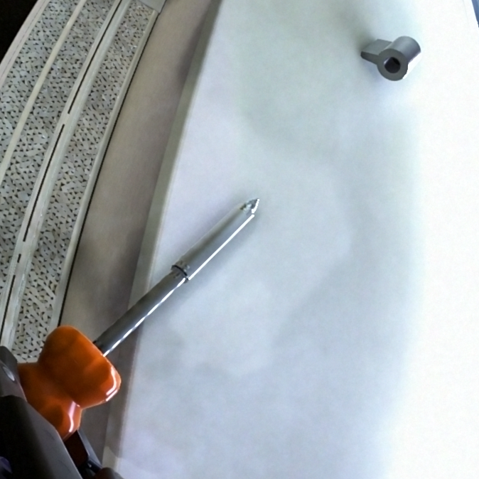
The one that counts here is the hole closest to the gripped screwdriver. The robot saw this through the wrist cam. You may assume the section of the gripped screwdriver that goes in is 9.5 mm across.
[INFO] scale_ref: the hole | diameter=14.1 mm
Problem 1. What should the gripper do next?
Swing the gripped screwdriver's tail end 3° to the left and 5° toward the bottom of the picture, pivoting on its leading end. Shift the gripped screwdriver 0.39 cm to the right and 0.64 cm toward the top of the picture. Then guide it straight in.
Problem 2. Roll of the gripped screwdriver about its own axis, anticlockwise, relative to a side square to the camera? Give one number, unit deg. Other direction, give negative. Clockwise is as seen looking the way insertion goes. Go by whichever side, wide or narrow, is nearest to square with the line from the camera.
29
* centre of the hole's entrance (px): (392, 65)
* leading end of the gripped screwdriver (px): (257, 198)
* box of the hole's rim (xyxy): [384, 56, 400, 73]
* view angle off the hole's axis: 26°
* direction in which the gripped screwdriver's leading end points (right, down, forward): [0.51, -0.44, 0.74]
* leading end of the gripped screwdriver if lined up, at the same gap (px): (264, 191)
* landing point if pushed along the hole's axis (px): (386, 71)
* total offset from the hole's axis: 0.75 cm
